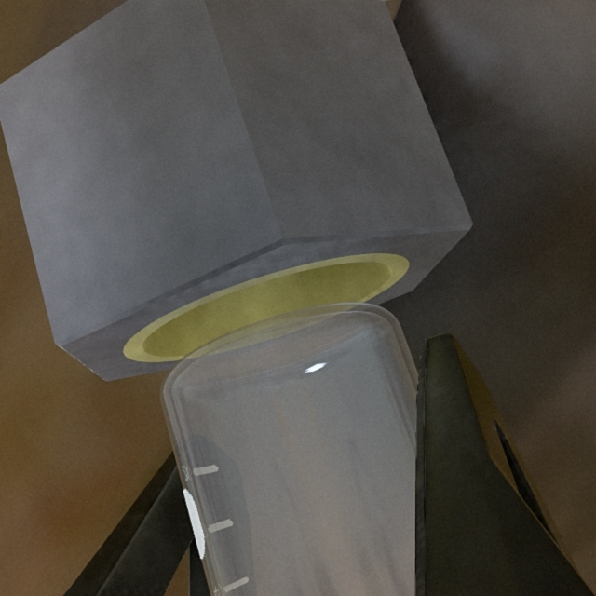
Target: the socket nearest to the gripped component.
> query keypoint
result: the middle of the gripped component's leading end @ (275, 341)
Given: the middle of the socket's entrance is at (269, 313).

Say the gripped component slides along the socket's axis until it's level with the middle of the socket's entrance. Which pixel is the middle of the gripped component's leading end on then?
(266, 314)
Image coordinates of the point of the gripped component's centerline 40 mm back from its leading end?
(351, 586)
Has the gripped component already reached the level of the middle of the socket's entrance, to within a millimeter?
no
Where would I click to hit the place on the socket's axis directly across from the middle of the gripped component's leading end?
(278, 341)
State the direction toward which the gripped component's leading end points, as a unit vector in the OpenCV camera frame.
[-0.30, -0.92, 0.27]
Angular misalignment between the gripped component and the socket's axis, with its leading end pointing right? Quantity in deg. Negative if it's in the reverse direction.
0
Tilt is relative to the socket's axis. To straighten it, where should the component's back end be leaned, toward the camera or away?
It should be leaned away from the camera.
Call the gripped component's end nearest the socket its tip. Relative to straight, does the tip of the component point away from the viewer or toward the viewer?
away
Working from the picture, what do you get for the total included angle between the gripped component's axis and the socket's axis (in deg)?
3°
